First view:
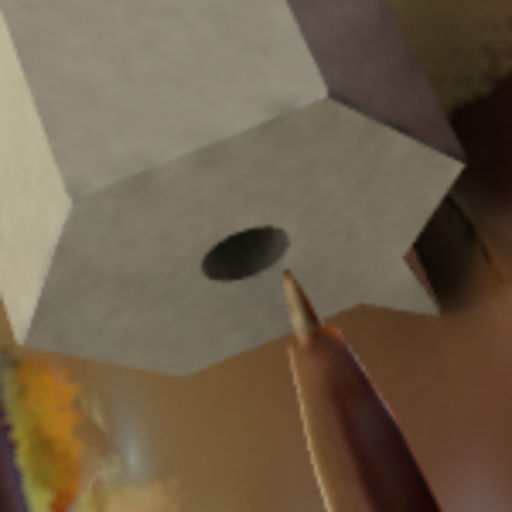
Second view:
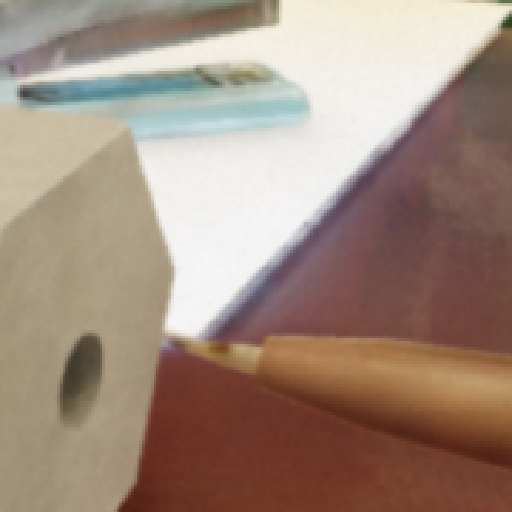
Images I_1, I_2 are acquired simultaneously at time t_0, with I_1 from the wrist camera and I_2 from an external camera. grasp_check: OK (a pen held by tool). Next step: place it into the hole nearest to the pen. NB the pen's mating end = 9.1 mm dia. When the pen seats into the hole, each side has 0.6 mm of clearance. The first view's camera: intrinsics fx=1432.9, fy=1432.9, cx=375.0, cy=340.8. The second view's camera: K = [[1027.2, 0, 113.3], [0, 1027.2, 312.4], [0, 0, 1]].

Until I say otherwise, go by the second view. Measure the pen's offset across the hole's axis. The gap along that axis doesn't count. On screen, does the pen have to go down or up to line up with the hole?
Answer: Down
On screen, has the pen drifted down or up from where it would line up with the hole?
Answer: Up
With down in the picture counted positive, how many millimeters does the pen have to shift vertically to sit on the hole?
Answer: 5.8 mm
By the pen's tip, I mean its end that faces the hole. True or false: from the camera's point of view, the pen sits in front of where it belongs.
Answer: False
